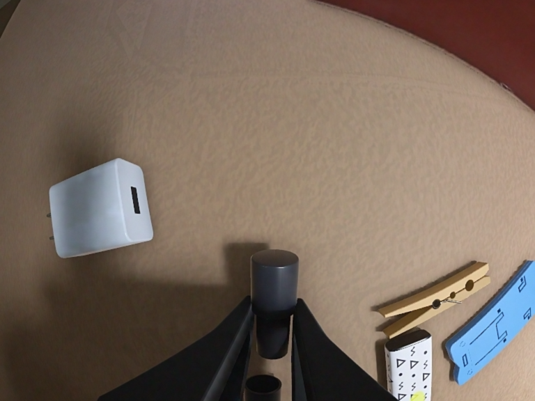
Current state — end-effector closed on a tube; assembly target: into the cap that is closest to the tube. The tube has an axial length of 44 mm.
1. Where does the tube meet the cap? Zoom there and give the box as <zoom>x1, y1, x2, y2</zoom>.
<zoom>190, 201, 390, 401</zoom>
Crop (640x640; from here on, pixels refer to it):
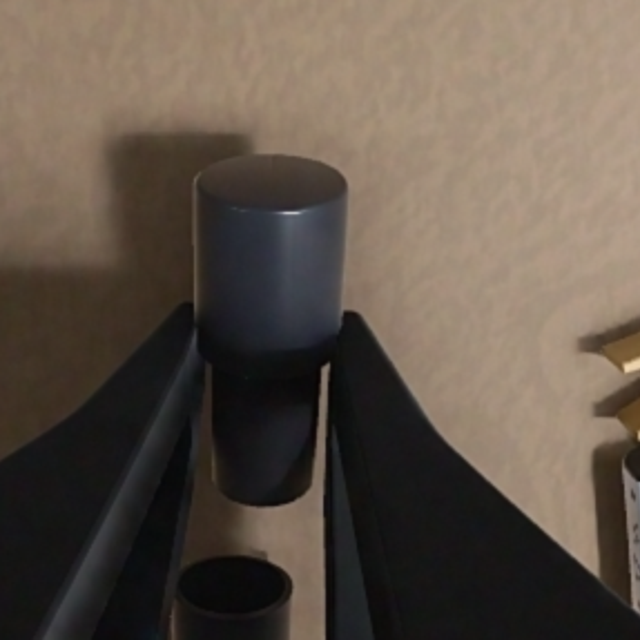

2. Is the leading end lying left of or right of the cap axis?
right

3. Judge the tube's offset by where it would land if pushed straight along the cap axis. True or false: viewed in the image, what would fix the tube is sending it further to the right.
False

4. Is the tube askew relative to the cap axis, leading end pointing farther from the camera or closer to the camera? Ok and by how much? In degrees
farther, 14°

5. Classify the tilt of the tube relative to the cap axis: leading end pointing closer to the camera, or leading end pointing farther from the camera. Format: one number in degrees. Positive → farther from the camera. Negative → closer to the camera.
+14

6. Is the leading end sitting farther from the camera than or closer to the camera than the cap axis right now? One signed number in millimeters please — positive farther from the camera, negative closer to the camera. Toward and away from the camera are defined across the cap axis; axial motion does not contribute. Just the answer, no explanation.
-2.9
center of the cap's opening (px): (232,584)
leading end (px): (263,474)
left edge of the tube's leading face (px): (211,473)
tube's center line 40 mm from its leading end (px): (271,207)
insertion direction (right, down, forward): [-0.01, 1.00, -0.08]
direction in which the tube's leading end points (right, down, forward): [-0.02, 0.99, 0.15]
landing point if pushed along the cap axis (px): (260,595)
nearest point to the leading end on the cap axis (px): (233,464)
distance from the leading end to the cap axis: 5.0 mm
